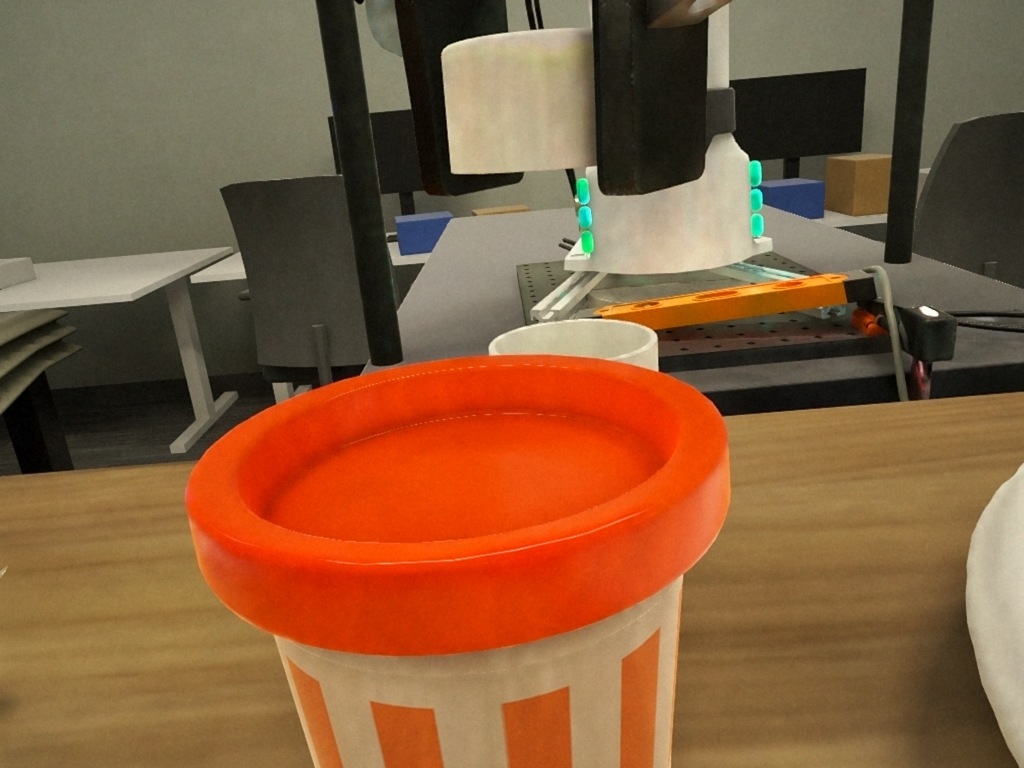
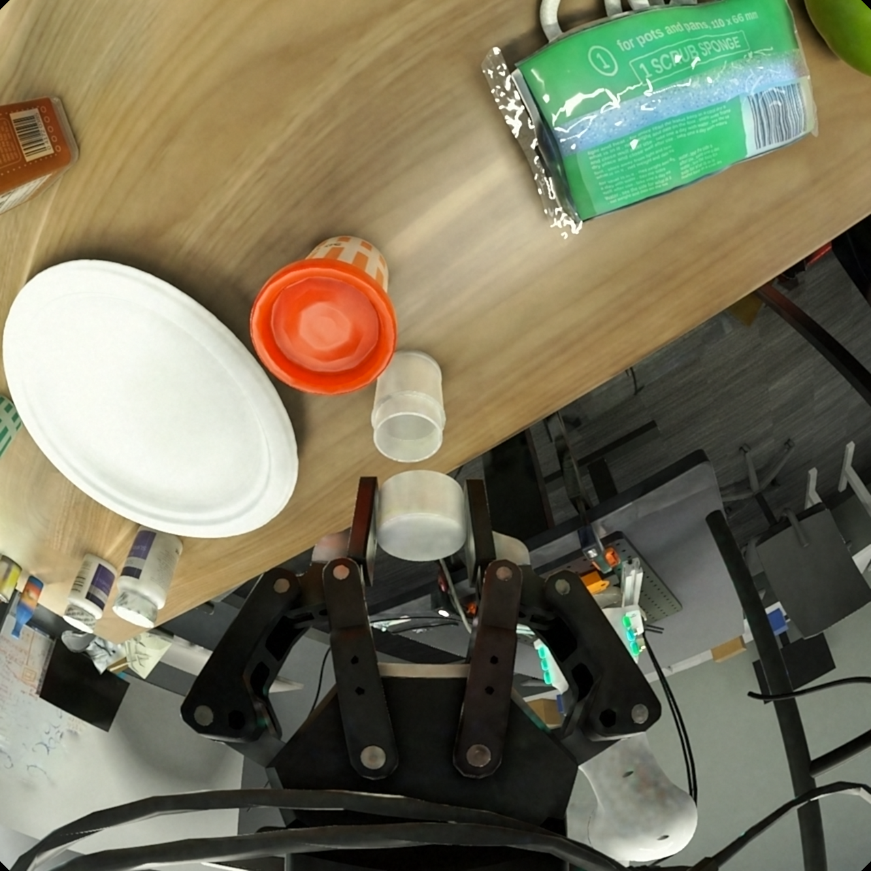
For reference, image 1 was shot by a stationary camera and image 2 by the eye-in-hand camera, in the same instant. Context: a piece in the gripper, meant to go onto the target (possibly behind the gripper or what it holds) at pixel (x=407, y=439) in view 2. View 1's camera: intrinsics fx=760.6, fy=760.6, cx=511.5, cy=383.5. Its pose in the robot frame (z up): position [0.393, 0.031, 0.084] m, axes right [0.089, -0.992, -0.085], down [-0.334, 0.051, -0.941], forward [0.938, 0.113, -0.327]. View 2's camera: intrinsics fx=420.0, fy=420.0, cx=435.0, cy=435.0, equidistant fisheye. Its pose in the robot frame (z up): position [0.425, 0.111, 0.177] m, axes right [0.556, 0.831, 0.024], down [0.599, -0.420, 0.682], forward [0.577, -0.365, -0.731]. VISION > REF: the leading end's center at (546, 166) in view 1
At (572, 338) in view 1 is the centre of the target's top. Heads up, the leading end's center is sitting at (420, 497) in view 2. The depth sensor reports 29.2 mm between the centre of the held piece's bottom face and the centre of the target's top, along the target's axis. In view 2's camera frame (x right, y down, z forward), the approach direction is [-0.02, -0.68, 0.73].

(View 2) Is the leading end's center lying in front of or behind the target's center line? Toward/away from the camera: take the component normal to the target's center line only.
Behind

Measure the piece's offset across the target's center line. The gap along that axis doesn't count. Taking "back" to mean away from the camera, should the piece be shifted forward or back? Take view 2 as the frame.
forward

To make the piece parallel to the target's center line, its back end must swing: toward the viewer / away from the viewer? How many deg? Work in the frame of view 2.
Toward, 1°
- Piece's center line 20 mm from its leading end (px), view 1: (539, 40)
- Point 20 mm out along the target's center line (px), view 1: (565, 224)
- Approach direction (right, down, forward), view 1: [0.09, 0.94, 0.33]
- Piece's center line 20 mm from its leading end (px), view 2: (421, 541)
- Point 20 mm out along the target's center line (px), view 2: (406, 474)
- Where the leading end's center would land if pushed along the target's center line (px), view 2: (420, 444)
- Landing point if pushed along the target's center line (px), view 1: (557, 331)
